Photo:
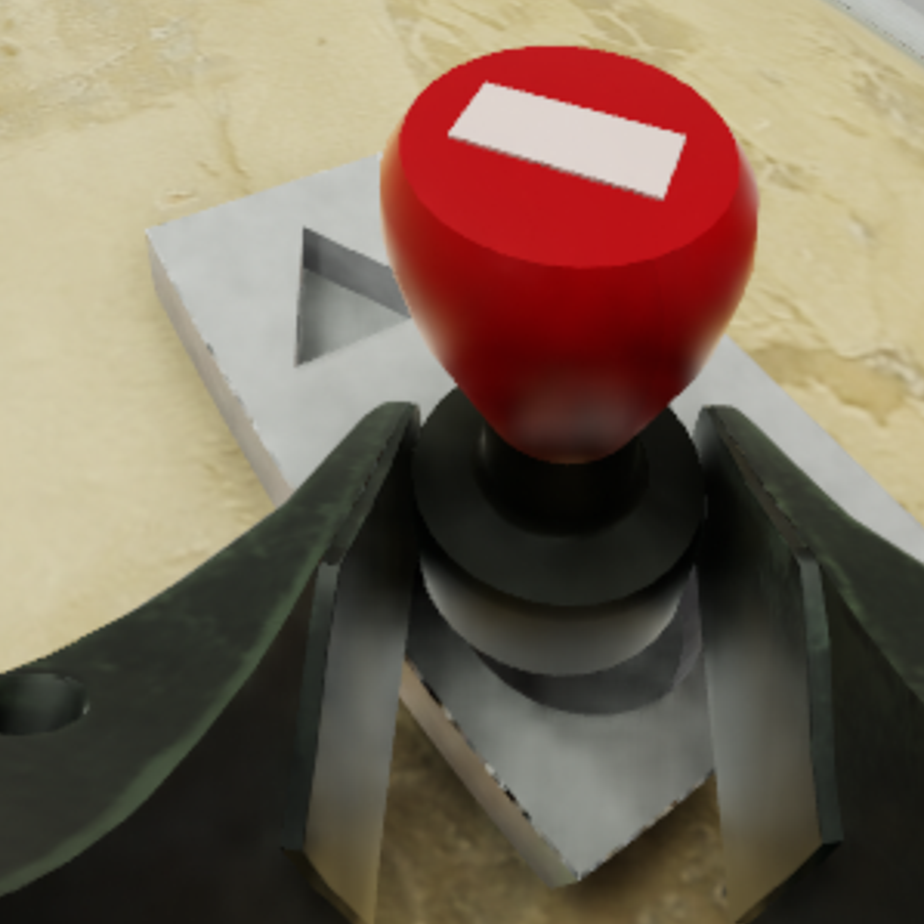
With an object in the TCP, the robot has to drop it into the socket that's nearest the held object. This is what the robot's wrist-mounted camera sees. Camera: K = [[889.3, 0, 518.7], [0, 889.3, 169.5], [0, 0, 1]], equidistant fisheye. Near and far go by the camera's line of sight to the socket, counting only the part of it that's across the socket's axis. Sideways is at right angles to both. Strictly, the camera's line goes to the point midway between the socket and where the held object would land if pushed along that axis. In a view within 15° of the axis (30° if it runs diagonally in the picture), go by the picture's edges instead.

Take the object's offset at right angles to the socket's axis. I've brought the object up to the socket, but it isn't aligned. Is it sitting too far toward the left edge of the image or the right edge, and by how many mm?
The left edge, 6.0 mm
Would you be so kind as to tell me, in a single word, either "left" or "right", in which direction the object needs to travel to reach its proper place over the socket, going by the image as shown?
right
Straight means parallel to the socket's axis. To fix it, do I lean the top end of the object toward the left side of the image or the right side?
Right side
